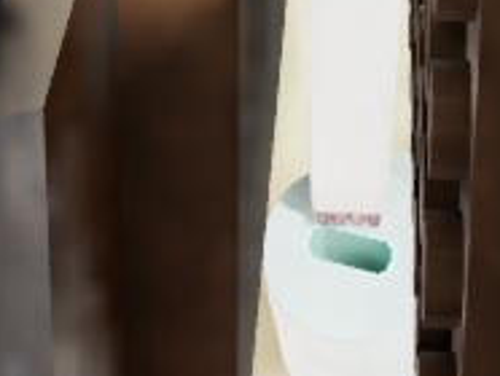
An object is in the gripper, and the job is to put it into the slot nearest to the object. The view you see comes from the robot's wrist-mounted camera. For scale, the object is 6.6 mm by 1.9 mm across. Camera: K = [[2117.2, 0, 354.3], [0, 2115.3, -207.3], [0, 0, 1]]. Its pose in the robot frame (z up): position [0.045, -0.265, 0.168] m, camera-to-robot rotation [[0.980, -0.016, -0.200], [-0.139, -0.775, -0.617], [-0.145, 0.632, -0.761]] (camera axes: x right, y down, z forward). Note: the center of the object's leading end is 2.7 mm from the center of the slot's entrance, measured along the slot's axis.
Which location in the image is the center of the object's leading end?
(348, 220)
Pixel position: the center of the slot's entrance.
(350, 249)
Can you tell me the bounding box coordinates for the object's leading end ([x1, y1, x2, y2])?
[316, 213, 381, 227]
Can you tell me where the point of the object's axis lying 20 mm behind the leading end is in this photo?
(350, 140)
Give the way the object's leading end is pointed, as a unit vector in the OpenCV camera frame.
[-0.01, 0.50, 0.87]
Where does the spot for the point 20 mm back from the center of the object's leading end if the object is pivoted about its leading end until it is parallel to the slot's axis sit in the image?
(347, 169)
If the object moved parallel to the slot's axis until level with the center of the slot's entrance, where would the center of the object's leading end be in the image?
(349, 226)
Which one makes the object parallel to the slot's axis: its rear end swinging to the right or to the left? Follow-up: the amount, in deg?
left, 1 deg
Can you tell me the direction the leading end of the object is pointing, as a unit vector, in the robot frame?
[-0.19, -0.92, -0.34]
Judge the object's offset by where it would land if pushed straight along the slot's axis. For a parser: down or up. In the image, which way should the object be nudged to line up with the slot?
down
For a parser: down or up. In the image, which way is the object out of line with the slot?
up
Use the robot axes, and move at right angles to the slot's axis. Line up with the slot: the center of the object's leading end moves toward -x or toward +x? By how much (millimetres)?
+x, 0.2 mm
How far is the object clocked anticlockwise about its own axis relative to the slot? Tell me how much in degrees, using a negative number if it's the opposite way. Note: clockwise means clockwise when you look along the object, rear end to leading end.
13
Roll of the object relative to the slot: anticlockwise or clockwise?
anticlockwise
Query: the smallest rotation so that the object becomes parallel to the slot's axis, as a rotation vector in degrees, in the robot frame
[7, -1, 0]
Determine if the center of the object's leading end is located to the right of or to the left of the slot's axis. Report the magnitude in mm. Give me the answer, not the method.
left, 0.1 mm
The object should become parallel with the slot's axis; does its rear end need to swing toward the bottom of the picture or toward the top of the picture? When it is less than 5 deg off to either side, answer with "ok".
down
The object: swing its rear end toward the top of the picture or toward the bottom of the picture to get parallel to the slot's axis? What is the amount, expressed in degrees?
down, 7 deg
